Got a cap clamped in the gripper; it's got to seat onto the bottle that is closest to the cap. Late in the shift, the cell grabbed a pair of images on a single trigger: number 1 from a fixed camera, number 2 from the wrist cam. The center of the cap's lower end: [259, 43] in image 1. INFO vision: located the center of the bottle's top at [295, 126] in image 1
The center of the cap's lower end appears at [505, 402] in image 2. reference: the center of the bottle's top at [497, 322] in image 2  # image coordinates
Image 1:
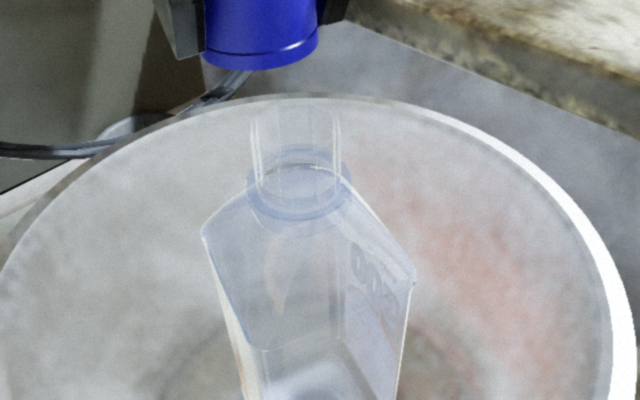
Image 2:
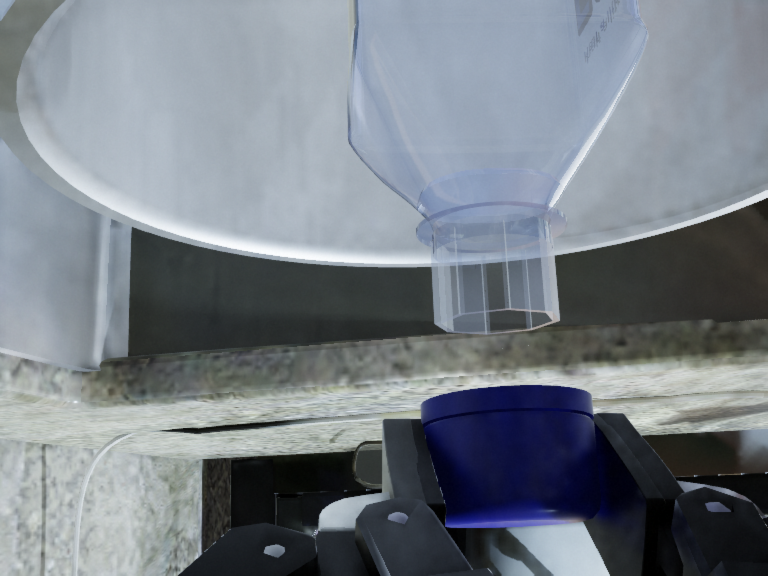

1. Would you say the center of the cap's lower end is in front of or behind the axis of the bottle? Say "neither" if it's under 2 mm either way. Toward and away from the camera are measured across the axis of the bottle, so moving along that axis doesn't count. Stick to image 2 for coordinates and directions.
In front
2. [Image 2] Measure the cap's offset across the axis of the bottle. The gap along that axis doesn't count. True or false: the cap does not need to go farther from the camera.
False
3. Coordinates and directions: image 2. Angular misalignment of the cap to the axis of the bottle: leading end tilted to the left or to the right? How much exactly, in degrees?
0 degrees
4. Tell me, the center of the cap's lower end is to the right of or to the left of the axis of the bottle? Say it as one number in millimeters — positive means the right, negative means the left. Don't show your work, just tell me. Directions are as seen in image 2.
0.4
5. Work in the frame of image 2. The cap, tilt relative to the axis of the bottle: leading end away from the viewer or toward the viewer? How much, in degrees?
Away, 3 degrees
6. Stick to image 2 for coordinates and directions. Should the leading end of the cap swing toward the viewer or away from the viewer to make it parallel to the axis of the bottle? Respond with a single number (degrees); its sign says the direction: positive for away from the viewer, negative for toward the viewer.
-3
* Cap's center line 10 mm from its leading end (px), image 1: [254, 6]
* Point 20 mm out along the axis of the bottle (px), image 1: [290, 60]
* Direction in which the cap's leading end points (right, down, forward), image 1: [0.06, 0.76, 0.64]
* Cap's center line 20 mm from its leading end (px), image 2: [513, 512]
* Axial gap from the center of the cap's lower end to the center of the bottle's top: 18.4 mm
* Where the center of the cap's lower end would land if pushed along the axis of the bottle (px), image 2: [498, 306]
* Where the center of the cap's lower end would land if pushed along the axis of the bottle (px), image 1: [266, 102]
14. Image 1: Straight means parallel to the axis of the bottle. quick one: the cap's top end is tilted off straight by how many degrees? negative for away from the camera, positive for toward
-3°
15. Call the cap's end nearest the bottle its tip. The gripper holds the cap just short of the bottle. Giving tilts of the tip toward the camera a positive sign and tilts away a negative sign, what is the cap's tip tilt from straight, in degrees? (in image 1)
+3°
